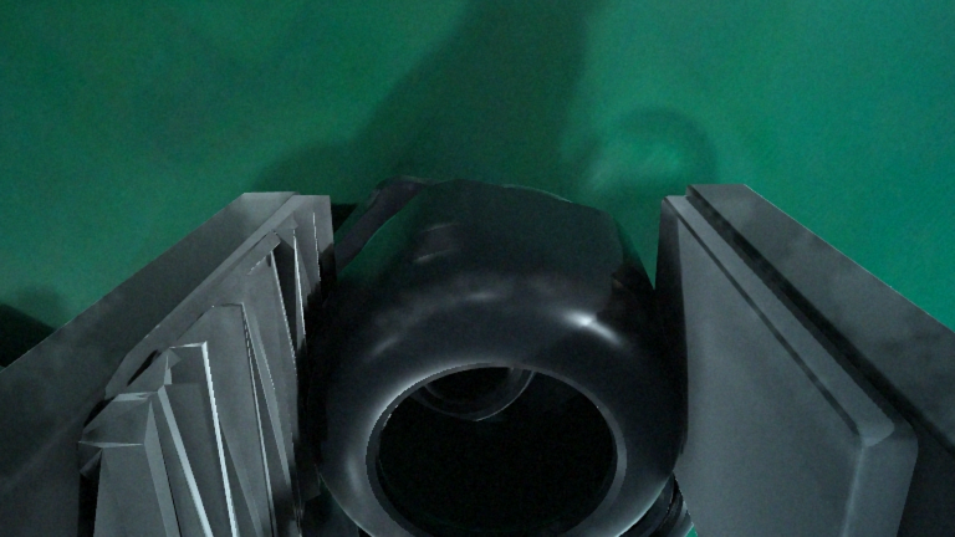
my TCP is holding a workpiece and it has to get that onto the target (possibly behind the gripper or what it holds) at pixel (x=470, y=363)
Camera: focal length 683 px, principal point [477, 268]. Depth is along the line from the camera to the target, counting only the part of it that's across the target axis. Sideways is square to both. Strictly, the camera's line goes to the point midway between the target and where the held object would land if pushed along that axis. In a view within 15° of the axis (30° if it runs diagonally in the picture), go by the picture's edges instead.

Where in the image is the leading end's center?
[492, 319]
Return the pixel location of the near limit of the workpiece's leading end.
[423, 195]
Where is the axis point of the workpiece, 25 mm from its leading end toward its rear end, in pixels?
[495, 456]
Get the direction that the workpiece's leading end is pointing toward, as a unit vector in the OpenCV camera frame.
[0.01, -0.47, 0.88]
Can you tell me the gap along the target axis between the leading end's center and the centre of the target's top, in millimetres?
9 mm
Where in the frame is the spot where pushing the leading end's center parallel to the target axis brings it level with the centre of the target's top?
[473, 291]
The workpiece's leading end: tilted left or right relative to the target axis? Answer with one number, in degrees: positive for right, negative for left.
17
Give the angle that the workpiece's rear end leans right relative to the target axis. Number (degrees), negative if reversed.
-17
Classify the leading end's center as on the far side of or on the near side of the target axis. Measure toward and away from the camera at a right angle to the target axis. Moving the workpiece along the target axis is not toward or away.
Near side
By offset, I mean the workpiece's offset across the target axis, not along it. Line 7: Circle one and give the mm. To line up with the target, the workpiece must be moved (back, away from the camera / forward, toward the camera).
Back, away from the camera, 10 mm
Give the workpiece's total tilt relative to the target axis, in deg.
17°
